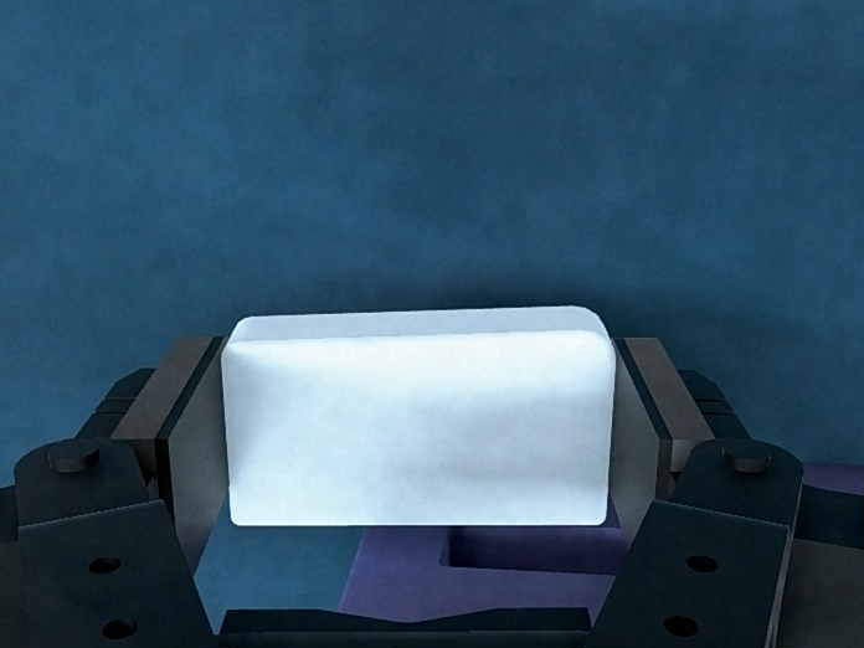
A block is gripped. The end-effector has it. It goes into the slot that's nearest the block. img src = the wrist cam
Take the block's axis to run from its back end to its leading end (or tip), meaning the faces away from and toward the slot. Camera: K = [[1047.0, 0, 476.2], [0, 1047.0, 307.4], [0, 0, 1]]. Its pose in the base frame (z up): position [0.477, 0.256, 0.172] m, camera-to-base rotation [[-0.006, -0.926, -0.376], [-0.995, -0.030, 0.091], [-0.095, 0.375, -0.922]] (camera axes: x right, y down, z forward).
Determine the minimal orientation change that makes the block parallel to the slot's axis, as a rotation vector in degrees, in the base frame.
[0, -3, 1]
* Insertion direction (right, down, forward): [0.01, 0.93, 0.38]
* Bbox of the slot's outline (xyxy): [438, 520, 811, 586]

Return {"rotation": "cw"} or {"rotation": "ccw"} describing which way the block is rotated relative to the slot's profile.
{"rotation": "ccw"}

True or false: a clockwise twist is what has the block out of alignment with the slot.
False
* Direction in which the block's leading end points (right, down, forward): [-0.02, 0.94, 0.33]

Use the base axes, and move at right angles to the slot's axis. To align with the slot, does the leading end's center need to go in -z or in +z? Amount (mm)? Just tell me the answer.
4.3 mm -z

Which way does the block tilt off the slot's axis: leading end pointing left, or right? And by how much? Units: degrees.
1° left

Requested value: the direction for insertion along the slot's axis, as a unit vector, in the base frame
[-1.00, 0.00, 0.00]
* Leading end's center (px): [420, 507]

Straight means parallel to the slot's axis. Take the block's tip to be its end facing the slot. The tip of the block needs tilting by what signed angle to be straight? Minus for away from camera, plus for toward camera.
-3°
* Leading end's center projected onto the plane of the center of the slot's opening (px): [421, 557]
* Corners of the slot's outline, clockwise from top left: [447, 520], [796, 537], [811, 586], [438, 566]

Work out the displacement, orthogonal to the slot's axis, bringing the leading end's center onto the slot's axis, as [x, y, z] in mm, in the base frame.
[0.0, -31.3, -4.3]

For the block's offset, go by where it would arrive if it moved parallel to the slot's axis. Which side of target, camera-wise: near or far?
Near.

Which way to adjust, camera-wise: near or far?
Far.
